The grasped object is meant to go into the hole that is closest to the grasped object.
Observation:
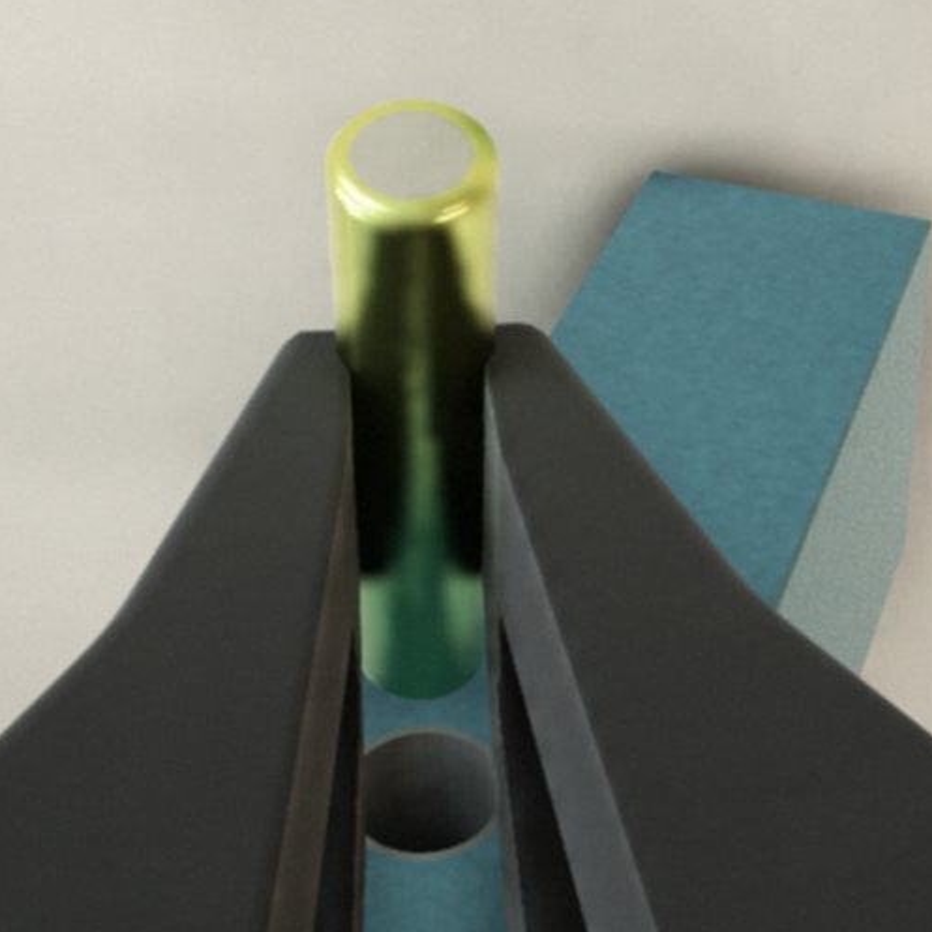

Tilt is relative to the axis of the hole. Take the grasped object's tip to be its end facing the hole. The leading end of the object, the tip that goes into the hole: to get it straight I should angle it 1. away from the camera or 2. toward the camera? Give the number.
2
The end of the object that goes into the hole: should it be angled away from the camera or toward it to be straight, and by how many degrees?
Toward the camera, 14.9°
